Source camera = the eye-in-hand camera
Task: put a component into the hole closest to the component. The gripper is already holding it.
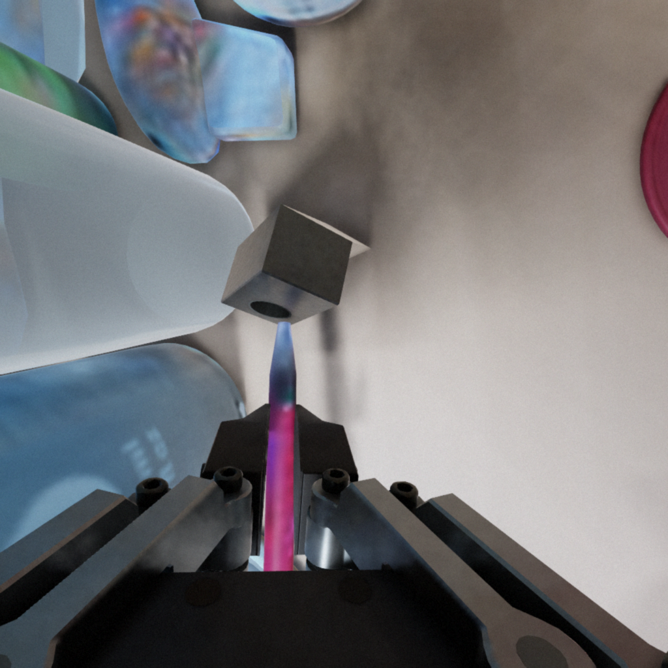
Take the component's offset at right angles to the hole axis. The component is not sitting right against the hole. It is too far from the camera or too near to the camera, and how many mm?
Too near to the camera, by 1.6 mm.

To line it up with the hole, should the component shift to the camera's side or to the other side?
the other side

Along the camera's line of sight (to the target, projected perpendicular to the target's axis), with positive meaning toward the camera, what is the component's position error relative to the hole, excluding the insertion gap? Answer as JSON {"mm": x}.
{"mm": 1.6}

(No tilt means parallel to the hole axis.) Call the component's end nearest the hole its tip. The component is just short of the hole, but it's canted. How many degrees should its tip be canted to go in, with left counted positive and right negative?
-13°

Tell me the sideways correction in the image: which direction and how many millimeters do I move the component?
Left, 6.1 mm

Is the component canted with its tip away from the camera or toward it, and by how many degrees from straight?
Tip toward the camera, 10°

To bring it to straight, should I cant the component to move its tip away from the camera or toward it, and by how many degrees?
Tip away from the camera, 10°
